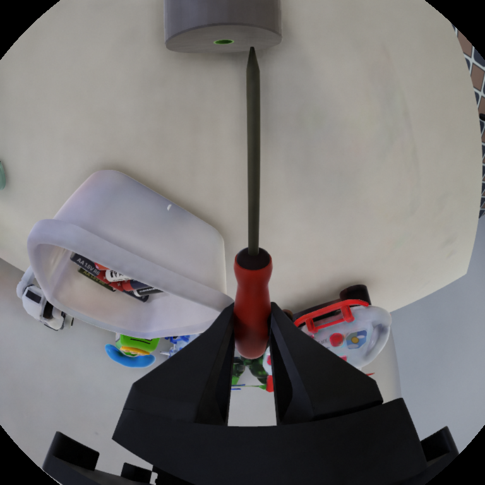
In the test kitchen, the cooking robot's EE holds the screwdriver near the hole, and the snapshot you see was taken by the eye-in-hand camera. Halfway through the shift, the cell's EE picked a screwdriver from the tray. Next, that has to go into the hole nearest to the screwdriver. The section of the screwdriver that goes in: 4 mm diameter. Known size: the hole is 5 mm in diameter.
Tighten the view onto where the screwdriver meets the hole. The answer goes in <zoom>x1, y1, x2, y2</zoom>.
<zoom>180, 30, 320, 170</zoom>
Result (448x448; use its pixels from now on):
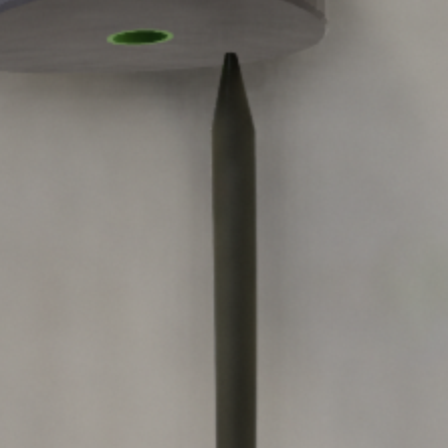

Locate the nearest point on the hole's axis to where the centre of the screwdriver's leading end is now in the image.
(140, 62)

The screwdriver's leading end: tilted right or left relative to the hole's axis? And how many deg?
0°

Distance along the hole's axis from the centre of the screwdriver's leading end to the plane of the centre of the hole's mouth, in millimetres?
2.6 mm

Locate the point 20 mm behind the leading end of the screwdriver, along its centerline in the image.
(234, 256)

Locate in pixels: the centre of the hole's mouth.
(140, 37)

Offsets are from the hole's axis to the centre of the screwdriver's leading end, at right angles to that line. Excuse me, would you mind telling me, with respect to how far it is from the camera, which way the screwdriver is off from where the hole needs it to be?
Too near the camera

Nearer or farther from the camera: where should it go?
farther

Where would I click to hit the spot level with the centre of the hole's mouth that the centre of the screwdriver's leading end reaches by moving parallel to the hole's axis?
(230, 28)

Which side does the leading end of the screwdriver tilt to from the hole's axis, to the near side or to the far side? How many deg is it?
6° to the far side

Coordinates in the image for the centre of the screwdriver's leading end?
(230, 54)

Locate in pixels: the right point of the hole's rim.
(168, 36)

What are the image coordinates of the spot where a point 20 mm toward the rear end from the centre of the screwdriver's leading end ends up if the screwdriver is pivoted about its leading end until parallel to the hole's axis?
(234, 256)

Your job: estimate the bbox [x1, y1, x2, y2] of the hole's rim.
[112, 30, 167, 43]
